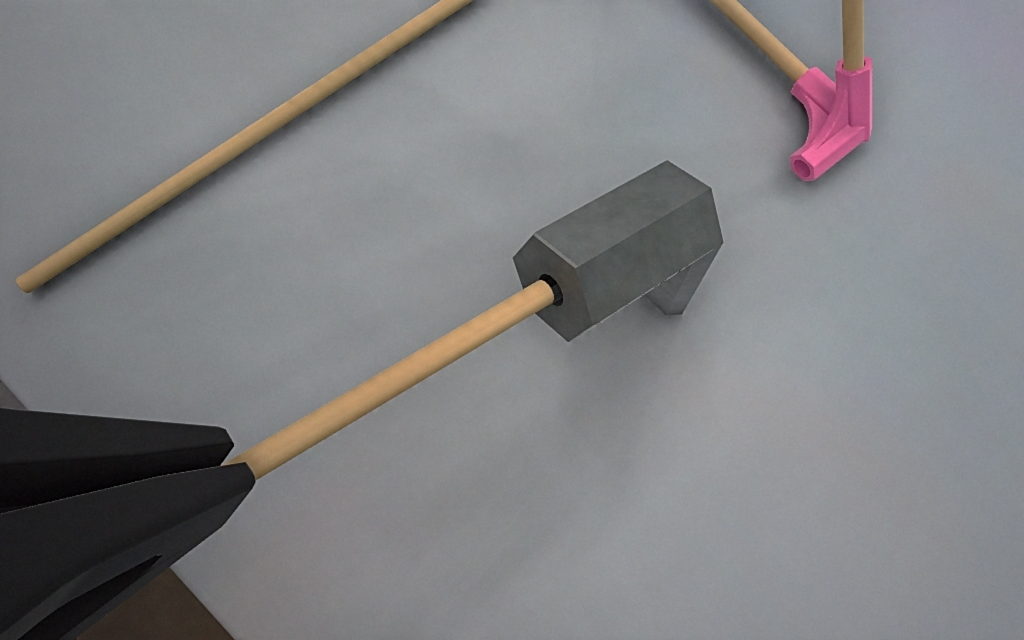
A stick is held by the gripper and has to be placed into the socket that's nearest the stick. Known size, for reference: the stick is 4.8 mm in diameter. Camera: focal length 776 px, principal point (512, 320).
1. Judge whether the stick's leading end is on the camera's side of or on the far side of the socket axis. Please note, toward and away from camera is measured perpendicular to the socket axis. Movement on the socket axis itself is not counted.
camera's side
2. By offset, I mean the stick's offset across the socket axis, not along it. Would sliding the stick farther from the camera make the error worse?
No
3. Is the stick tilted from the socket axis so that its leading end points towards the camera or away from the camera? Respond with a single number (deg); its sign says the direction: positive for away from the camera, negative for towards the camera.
-4
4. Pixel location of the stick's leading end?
(546, 290)
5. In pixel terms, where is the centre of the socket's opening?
(551, 290)
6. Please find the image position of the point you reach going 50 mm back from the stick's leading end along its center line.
(302, 435)
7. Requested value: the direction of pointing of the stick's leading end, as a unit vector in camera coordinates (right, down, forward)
[0.80, -0.47, 0.38]
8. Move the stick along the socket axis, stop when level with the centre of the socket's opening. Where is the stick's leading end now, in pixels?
(556, 284)
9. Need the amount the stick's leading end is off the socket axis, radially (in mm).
2.9 mm
